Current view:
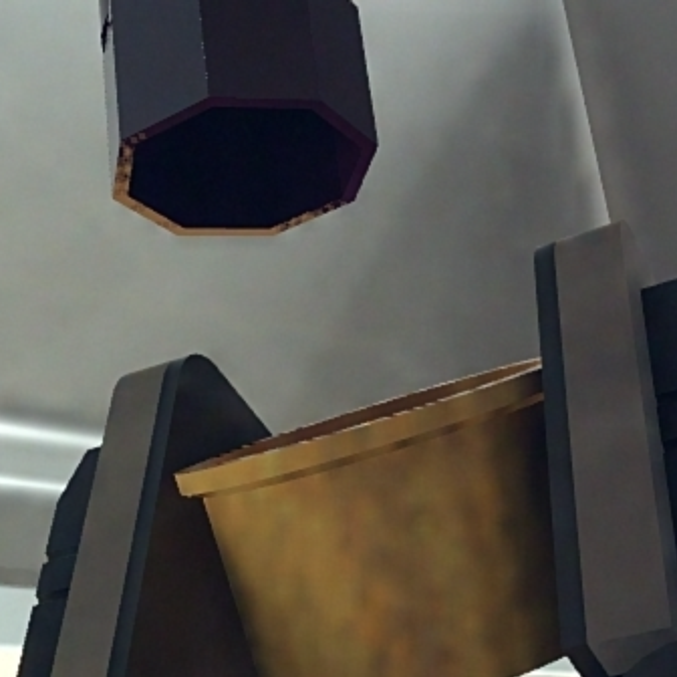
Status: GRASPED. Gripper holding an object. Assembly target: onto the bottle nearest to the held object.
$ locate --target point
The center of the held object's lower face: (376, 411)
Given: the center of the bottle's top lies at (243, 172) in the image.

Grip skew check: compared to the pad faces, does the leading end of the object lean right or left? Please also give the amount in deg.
left, 1°
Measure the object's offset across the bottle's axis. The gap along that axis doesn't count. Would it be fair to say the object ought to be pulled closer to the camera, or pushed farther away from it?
pushed
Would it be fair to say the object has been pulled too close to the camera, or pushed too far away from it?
pulled
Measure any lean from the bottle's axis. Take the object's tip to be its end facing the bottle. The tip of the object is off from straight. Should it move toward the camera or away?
away
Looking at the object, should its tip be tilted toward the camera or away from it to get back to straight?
away
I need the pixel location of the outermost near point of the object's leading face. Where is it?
(405, 412)
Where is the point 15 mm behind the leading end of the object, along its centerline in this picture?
(431, 592)
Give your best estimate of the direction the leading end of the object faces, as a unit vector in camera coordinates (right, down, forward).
[-0.29, -0.96, -0.02]
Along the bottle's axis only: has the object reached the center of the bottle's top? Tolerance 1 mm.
no
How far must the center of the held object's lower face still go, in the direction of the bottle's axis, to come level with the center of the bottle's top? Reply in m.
0.031 m
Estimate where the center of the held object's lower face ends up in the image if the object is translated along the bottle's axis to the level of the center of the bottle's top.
(331, 79)
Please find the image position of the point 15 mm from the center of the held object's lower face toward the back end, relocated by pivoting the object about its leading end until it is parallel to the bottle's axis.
(401, 596)
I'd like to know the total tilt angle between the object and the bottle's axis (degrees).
25°
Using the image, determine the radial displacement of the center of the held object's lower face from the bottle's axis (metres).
0.016 m
